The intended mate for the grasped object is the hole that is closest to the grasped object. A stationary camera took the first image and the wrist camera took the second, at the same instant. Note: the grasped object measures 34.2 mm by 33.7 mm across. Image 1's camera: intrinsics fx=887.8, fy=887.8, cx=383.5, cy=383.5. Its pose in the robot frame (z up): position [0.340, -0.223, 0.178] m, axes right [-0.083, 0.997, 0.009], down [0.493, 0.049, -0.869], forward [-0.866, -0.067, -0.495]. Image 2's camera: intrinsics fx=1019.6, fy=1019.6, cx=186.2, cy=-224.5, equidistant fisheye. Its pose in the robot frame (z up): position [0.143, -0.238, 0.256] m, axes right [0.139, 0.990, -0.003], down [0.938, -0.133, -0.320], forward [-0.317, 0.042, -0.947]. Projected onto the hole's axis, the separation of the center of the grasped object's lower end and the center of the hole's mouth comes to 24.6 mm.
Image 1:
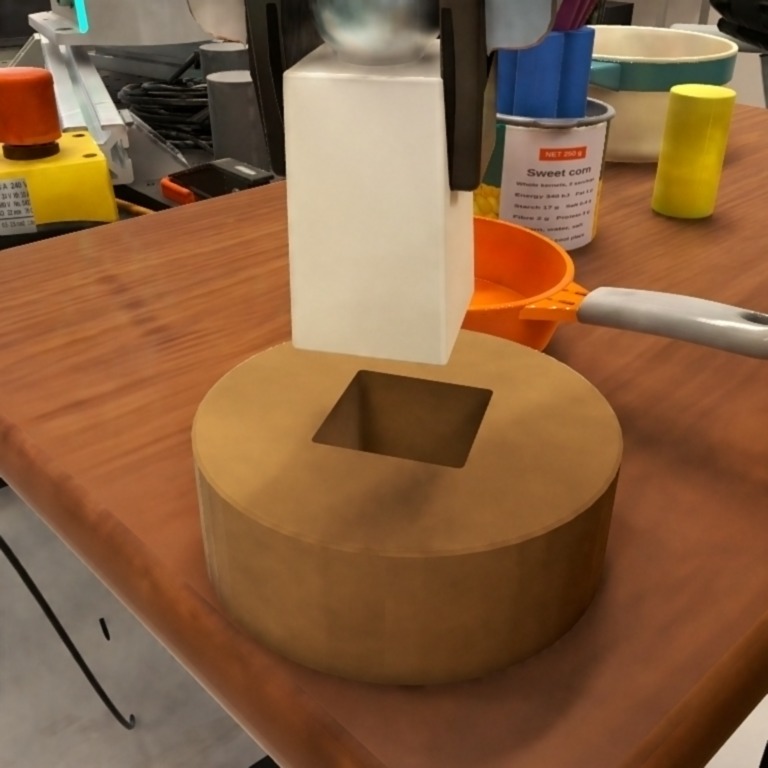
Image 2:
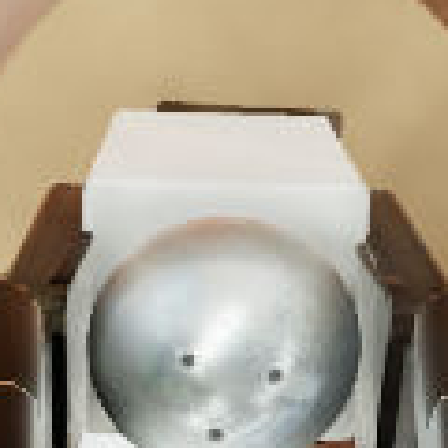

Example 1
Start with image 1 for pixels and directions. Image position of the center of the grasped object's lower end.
[387, 319]

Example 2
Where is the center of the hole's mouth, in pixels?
[406, 414]

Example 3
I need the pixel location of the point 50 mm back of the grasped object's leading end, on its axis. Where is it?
[381, 93]

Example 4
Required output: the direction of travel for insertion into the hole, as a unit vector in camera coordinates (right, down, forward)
[-0.01, 0.87, 0.50]

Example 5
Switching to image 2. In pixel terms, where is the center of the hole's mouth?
[240, 201]

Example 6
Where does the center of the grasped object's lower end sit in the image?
[217, 218]

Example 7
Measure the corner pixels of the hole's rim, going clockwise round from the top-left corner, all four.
[150, 99], [342, 110], [329, 300], [135, 289]

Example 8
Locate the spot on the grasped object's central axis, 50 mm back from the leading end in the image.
[221, 300]

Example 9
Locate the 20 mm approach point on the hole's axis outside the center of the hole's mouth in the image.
[246, 212]

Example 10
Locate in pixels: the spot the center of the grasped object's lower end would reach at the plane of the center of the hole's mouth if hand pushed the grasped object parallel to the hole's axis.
[213, 204]

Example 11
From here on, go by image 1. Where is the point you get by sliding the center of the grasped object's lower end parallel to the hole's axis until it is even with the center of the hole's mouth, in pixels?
[386, 412]

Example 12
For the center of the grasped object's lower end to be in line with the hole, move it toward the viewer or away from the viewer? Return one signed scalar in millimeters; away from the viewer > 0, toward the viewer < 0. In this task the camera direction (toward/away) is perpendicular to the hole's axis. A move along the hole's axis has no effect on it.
-1

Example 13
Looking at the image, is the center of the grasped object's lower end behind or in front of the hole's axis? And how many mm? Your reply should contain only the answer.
Behind, 1 mm

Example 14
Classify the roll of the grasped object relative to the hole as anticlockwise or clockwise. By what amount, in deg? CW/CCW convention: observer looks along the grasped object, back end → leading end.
Anticlockwise, 2°

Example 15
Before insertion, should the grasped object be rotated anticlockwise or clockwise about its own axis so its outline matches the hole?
Clockwise

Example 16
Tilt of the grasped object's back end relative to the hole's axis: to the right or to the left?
Left

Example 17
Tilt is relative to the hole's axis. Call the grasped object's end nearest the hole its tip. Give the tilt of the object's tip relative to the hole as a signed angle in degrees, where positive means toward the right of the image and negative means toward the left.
+2°

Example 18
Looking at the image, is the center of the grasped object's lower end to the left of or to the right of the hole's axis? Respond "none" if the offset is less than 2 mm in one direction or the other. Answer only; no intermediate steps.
Left

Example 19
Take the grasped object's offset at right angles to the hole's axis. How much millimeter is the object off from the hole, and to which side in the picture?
5 mm to the left

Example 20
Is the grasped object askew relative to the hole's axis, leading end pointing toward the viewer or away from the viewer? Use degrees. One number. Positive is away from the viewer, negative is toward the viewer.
4

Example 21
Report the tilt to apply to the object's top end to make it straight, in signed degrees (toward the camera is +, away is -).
-4°

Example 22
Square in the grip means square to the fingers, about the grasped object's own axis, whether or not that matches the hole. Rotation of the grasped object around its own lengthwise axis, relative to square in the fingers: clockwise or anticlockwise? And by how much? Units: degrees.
0°

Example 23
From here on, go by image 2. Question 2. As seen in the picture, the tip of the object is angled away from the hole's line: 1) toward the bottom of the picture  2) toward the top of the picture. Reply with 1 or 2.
2
